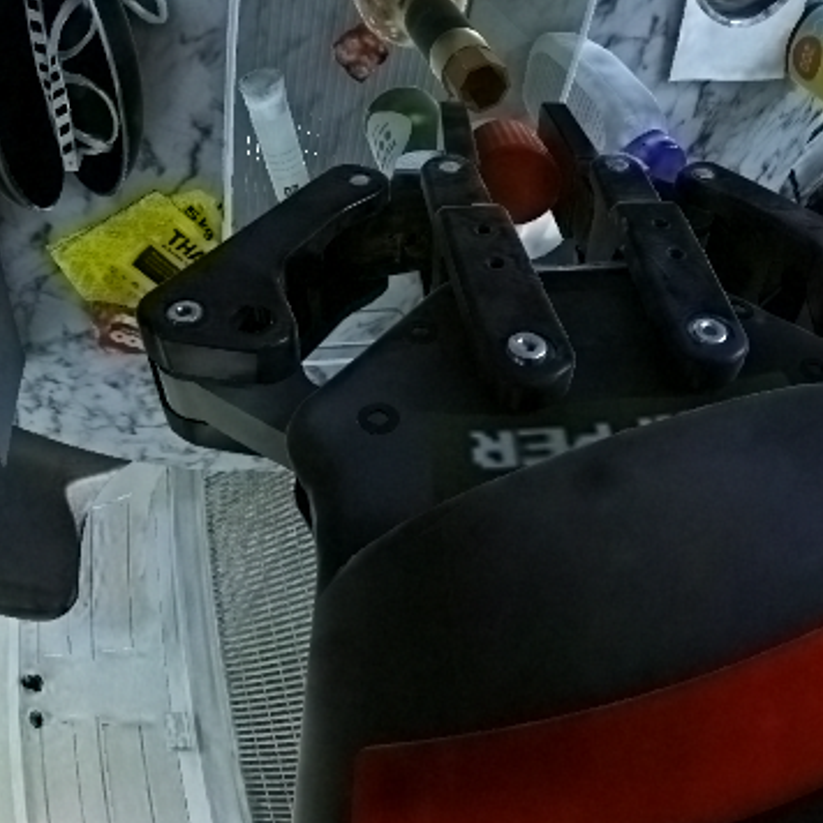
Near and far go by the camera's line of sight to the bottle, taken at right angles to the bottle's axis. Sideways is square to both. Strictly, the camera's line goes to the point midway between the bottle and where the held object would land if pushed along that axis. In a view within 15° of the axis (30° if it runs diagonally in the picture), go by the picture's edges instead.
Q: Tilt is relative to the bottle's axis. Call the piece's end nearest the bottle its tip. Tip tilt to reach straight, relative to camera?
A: 16° toward the camera.
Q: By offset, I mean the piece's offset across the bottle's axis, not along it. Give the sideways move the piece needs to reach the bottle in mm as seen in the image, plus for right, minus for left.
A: +7.2 mm
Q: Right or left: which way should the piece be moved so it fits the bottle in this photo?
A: right
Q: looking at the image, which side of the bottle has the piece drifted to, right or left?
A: left
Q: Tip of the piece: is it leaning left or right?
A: Right.
